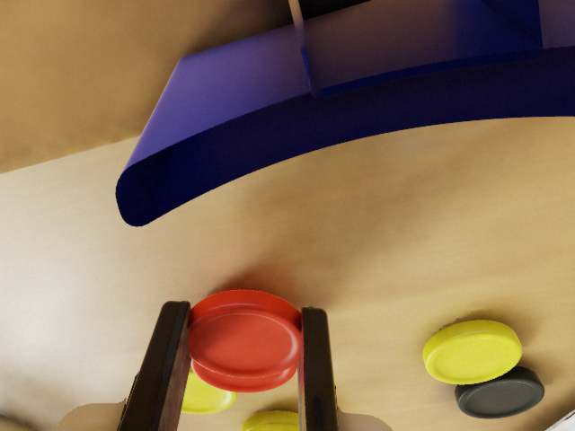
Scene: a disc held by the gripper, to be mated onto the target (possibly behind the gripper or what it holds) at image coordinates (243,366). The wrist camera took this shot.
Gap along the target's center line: 0.3 mm
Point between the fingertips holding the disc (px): (246,330)
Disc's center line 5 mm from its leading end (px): (245,344)
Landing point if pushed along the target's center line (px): (246,326)
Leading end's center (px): (246,327)
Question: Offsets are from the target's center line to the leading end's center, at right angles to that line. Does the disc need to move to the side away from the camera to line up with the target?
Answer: Yes
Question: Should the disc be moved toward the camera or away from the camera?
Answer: away from the camera
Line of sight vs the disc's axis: 54.2°
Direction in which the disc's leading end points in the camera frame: [0.00, -0.64, 0.77]
